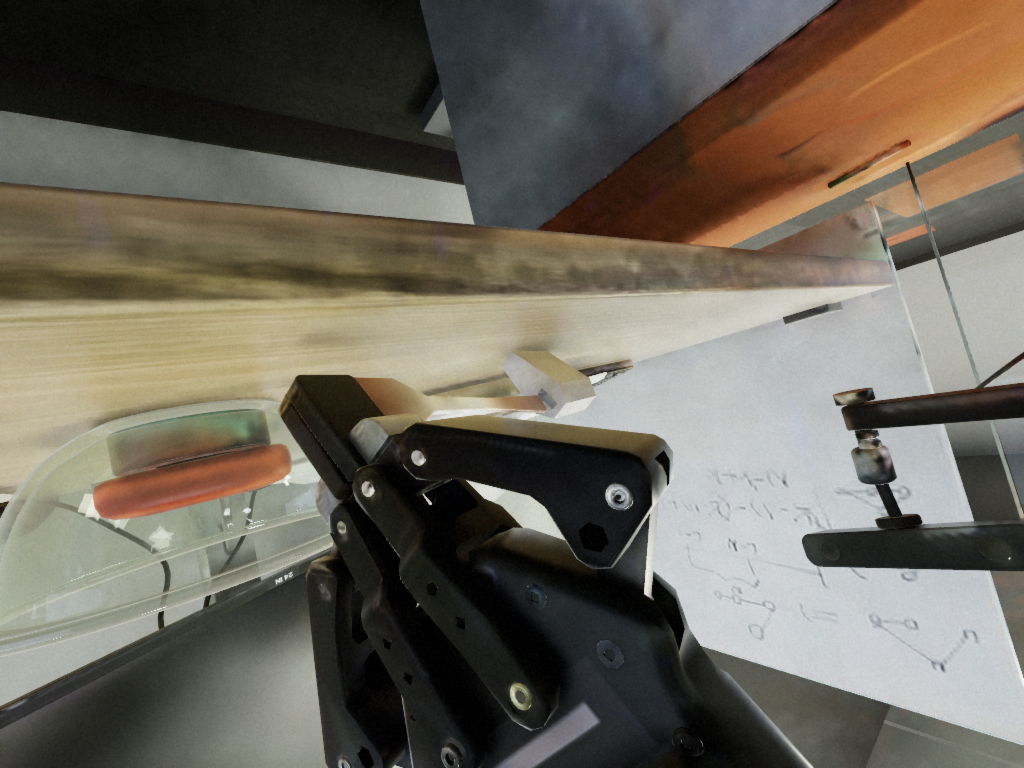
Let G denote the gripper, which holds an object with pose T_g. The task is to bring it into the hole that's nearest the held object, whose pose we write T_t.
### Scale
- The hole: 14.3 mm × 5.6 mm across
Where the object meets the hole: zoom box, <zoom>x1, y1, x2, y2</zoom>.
<zoom>480, 360, 580, 460</zoom>
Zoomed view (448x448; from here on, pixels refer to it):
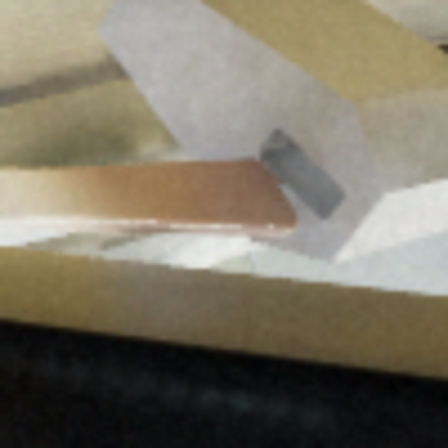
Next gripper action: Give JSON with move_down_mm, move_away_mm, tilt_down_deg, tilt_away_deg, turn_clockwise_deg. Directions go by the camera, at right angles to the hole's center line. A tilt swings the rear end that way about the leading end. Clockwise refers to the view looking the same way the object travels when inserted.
{"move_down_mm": -2.5, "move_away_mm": -2.0, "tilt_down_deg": 5, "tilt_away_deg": 4, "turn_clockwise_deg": -14}
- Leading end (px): (277, 197)
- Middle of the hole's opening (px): (300, 173)
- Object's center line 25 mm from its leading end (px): (189, 198)
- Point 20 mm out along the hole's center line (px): (227, 189)
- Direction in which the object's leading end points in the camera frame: [0.50, 0.04, 0.86]
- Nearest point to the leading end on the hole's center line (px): (285, 176)
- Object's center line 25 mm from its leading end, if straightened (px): (181, 219)
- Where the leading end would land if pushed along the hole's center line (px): (292, 193)
